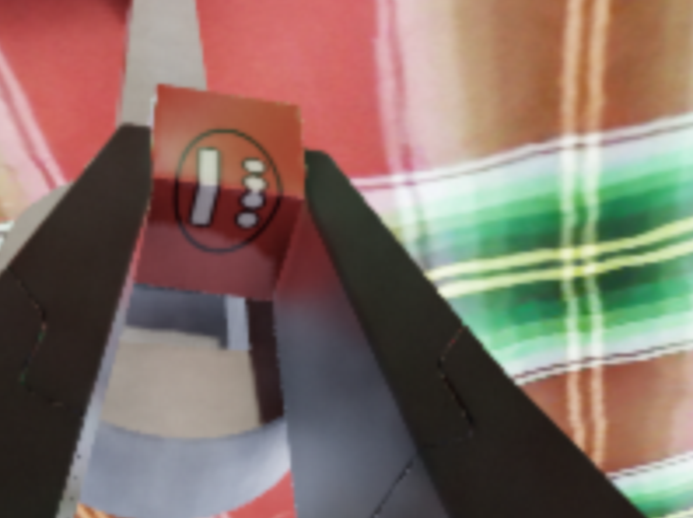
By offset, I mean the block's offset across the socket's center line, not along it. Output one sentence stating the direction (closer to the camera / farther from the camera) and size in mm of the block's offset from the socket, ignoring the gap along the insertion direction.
The block is 4.1 mm farther from the camera.

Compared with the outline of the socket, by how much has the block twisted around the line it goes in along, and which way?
Clockwise, 3.5°.

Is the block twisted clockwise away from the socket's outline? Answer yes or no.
Yes

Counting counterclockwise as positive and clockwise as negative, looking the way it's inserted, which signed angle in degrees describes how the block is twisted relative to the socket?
-3.5°

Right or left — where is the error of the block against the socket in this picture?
Right
